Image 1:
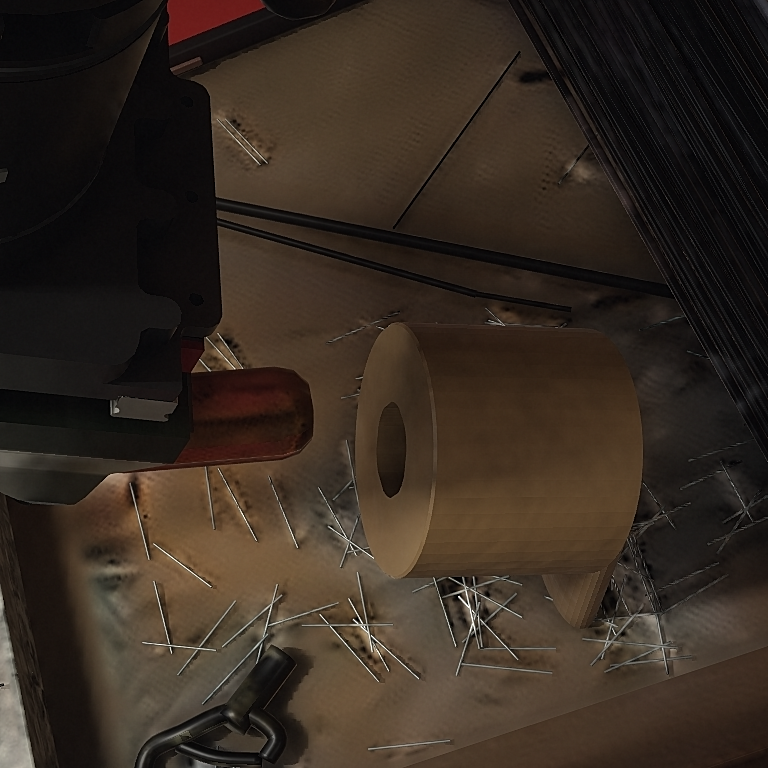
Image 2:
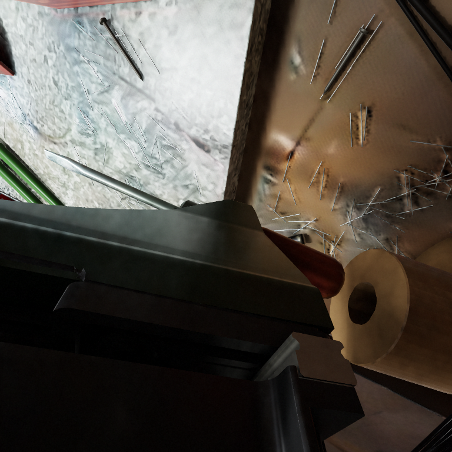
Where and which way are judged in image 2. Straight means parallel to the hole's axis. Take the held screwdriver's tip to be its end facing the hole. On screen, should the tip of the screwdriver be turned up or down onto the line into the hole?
up
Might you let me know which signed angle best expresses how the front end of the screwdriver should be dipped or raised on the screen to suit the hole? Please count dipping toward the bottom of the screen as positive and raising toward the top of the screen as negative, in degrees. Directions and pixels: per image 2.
-6°
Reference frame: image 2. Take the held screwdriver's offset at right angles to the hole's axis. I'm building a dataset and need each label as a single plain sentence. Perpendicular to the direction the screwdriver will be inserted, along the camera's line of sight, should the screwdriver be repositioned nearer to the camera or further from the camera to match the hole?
It should be repositioned further from the camera.
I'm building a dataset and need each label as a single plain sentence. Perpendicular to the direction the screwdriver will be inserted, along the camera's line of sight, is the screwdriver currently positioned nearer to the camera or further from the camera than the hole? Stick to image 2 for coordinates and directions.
It is positioned nearer to the camera.
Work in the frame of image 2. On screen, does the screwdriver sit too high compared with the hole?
Yes
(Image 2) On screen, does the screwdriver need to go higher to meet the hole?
No
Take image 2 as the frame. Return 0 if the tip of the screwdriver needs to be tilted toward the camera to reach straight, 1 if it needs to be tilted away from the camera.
1
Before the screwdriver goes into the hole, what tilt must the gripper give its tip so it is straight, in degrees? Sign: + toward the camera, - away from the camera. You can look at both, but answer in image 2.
-8°
